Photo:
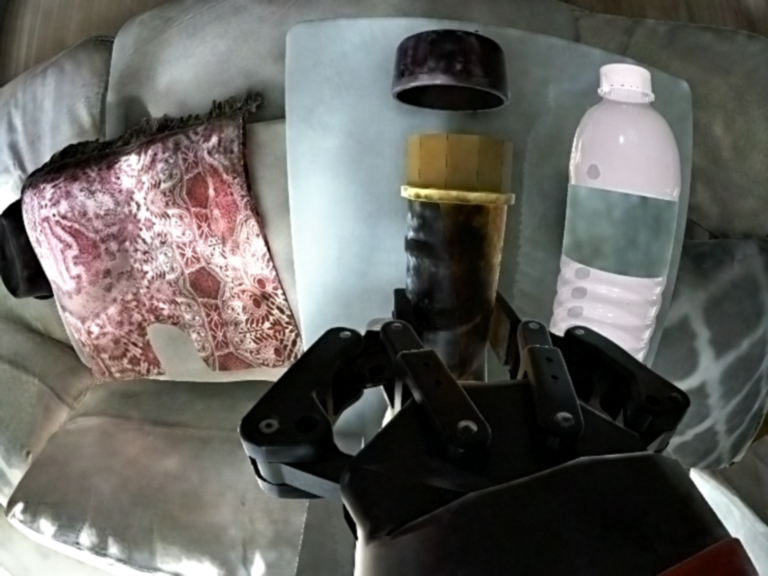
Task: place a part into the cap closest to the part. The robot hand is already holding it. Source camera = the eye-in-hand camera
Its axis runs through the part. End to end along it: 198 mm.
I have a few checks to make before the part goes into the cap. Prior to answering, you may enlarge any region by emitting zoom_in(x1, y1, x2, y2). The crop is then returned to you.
zoom_in(250, 0, 700, 450)
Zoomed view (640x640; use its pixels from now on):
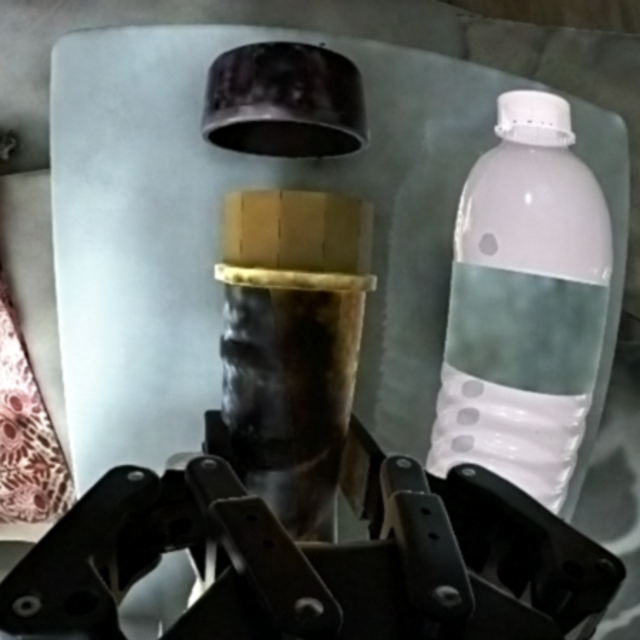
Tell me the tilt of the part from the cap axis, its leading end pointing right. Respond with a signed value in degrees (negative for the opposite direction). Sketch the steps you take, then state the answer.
Leading end at x=299, y=199
50 mm back along its center line: x=290, y=357
If it were straight, that would be at x=290, y=358
The difference has a component of 0.4 px right
At about 3.12 px/mm, that's 0.4 / 3.12 = 0.1 mm
Its back end leans asin(0.1 / 50) = 0° that way
Answer: 0
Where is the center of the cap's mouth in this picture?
x=284, y=141
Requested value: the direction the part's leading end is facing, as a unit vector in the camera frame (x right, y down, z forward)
[0.02, -0.95, -0.33]
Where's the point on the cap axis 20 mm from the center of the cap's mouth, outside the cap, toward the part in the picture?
x=283, y=203
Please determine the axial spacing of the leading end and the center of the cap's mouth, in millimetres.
18.5 mm
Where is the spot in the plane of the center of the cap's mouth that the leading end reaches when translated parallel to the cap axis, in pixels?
x=300, y=142
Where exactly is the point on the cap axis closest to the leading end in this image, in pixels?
x=283, y=198
